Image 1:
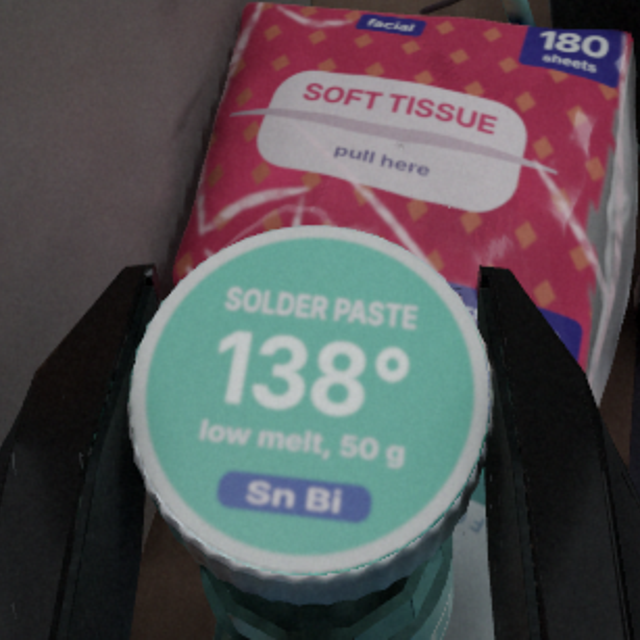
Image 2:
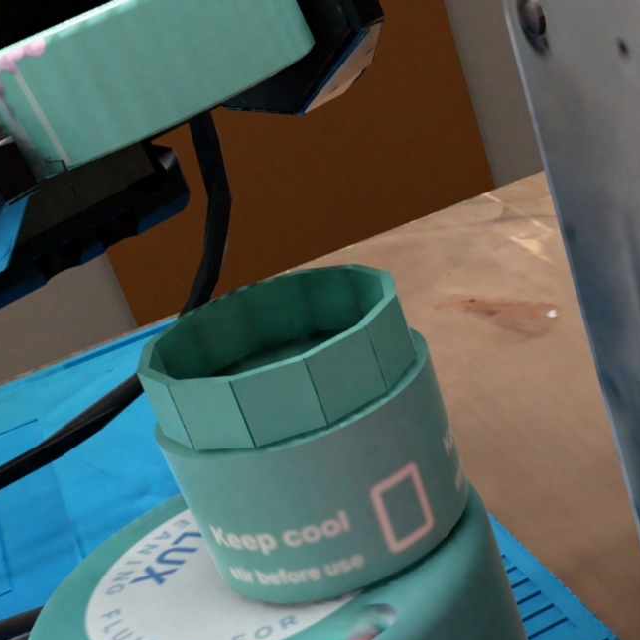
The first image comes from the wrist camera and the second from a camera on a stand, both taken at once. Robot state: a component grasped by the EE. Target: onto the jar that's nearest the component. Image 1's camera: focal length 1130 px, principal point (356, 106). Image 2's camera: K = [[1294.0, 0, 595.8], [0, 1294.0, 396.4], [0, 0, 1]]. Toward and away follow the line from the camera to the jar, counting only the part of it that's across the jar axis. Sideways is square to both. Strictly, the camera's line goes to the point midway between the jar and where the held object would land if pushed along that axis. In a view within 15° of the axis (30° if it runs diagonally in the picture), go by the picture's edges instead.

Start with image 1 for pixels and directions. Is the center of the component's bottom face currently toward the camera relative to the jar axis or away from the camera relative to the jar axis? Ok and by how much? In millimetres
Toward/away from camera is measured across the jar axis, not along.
Toward, 1.3 mm
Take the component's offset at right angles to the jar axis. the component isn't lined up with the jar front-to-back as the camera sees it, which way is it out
forward, toward the camera
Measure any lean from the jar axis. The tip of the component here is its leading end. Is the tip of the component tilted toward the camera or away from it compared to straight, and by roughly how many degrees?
Away from the camera, 7.8°
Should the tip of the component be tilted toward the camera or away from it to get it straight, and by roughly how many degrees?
Toward the camera, 7.8°
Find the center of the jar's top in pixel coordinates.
(317, 512)
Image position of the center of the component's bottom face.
(314, 423)
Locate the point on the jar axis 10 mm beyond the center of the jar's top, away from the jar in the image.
(307, 481)
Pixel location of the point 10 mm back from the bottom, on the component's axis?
(311, 391)
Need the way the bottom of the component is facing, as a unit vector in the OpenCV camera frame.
[0.01, 0.56, 0.83]
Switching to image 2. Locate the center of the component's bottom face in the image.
(158, 113)
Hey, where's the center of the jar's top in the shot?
(267, 320)
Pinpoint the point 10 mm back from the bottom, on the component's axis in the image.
(112, 26)
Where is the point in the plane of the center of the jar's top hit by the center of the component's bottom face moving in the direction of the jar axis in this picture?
(244, 330)
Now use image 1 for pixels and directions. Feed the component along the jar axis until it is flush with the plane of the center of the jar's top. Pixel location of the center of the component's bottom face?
(340, 515)
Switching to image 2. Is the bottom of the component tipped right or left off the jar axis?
Right
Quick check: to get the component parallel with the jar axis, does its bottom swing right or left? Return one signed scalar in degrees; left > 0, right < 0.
7.0
